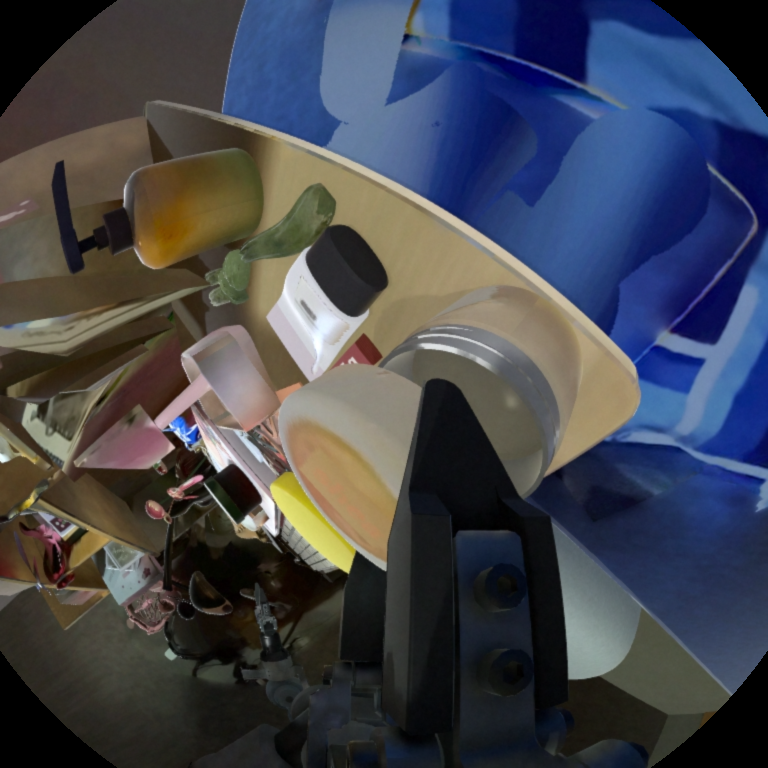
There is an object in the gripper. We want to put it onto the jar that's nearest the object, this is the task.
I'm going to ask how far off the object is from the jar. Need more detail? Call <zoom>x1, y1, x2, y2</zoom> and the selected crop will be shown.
<zoom>220, 210, 630, 620</zoom>
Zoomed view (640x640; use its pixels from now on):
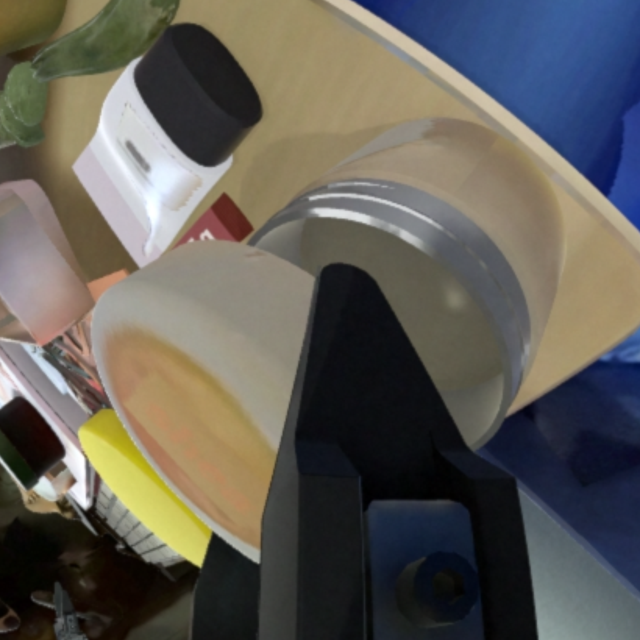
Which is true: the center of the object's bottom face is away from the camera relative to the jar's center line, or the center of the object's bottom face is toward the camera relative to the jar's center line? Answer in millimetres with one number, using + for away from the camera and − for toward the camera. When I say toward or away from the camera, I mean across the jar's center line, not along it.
6
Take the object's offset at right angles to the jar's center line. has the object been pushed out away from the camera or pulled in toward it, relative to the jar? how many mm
pushed out away from the camera, 6 mm
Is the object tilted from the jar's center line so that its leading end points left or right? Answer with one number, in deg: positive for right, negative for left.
3
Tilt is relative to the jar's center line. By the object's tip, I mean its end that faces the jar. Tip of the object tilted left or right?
Right
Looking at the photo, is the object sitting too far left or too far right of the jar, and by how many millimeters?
Too far left, 5 mm
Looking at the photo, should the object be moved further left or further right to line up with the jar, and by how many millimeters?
Further right, 5 mm
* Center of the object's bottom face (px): (274, 409)
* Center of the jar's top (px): (357, 354)
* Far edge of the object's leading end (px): (230, 463)
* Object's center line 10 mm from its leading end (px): (238, 444)
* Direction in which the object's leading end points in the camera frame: [0.65, -0.46, 0.61]
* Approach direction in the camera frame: [0.61, -0.50, 0.62]
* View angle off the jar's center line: 51°
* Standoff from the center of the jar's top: 18 mm
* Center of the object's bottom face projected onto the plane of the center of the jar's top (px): (325, 352)
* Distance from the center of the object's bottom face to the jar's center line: 8 mm
